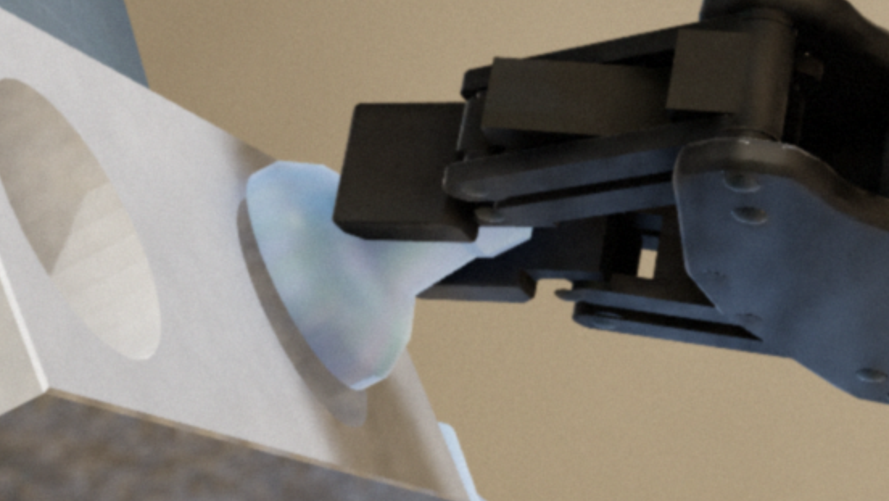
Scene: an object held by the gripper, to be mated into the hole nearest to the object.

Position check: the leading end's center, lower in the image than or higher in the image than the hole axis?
higher
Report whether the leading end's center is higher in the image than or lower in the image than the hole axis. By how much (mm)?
4 mm higher
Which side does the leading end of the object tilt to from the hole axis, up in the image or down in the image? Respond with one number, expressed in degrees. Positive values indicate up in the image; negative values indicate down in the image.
0
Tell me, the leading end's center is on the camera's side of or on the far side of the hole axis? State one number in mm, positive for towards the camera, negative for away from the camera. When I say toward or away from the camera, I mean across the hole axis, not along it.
-1
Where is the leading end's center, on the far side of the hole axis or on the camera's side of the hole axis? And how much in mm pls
1 mm to the far side
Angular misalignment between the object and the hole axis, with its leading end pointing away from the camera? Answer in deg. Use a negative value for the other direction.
0
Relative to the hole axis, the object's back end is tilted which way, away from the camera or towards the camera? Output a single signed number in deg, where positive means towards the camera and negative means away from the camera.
0
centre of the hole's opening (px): (303, 312)
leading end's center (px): (309, 280)
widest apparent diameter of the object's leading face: 240 px
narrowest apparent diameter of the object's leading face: 63 px
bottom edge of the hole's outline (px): (361, 426)
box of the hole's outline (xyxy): [237, 197, 367, 427]
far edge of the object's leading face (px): (336, 267)
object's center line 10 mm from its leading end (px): (368, 250)
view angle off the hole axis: 75°
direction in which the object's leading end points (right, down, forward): [-0.87, 0.43, 0.23]
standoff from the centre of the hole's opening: 3 mm
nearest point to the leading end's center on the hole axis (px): (319, 304)
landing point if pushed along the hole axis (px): (293, 288)
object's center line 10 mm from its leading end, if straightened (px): (368, 250)
